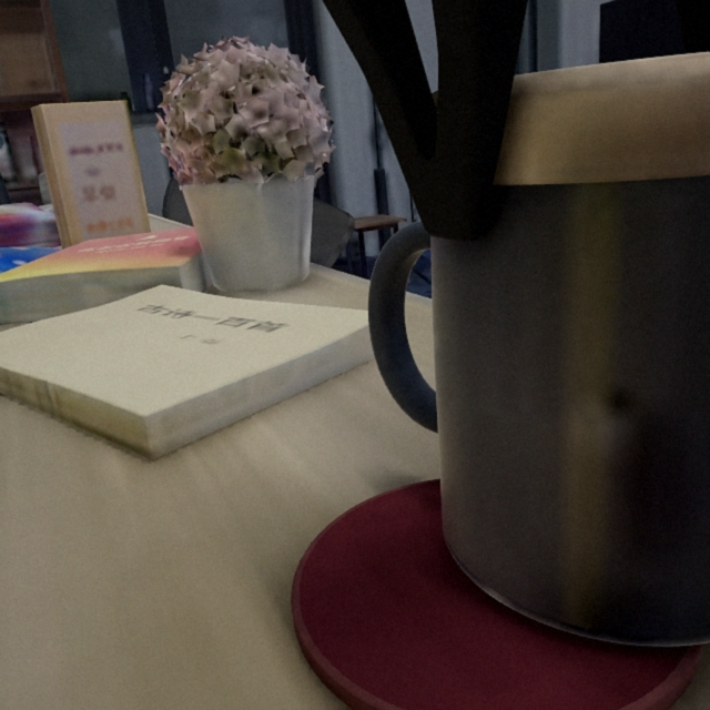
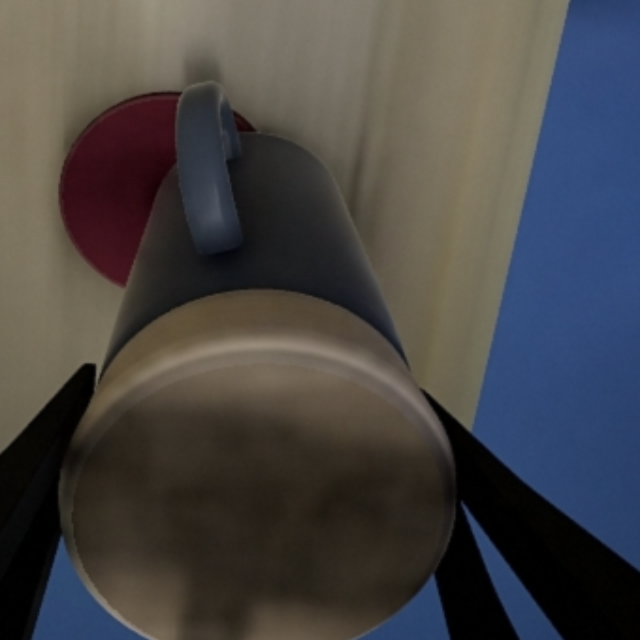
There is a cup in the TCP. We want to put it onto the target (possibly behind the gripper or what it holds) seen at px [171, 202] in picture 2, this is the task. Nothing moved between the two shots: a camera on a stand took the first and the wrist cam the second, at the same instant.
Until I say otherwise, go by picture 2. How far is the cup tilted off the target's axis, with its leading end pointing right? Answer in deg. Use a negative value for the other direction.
0

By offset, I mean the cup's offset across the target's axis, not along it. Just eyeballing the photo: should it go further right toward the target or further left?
It should go further left.

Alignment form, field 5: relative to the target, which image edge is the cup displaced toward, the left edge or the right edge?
Right edge

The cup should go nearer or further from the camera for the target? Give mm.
Nearer, 5.0 mm.

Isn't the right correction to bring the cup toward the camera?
Yes

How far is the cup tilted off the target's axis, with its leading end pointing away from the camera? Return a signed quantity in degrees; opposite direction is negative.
0
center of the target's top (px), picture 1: (485, 570)
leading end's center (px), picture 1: (604, 530)
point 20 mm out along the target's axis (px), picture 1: (483, 496)
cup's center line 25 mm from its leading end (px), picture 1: (607, 440)
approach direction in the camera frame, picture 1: [0.09, 0.95, 0.31]
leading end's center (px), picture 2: (248, 223)
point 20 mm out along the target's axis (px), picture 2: (164, 230)
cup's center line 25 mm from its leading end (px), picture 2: (250, 261)
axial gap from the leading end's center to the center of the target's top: 1.8 mm
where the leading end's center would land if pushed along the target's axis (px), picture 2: (248, 220)
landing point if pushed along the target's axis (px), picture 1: (604, 536)
